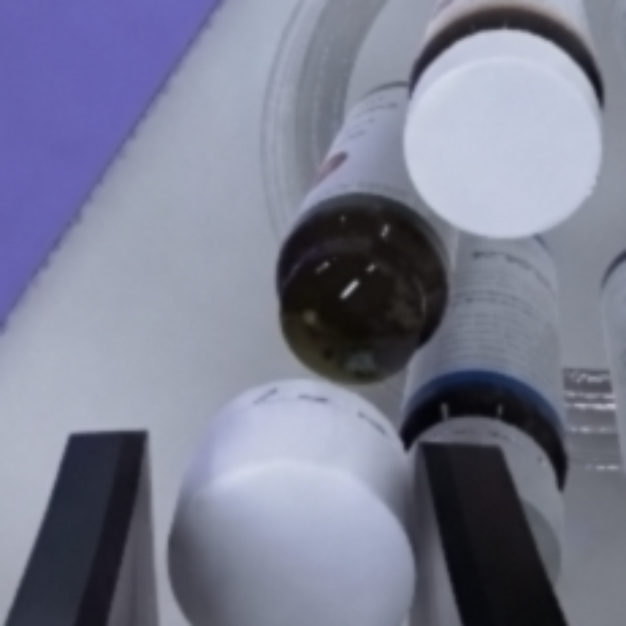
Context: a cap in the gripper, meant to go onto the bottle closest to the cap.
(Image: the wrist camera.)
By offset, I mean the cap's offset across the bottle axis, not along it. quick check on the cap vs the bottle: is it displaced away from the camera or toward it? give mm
toward the camera, 1.9 mm
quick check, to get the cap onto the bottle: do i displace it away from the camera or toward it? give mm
away from the camera, 1.9 mm
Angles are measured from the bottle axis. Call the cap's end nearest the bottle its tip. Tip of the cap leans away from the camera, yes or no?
Yes
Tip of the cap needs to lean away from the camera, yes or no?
No
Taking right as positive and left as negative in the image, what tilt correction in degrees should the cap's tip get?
7°
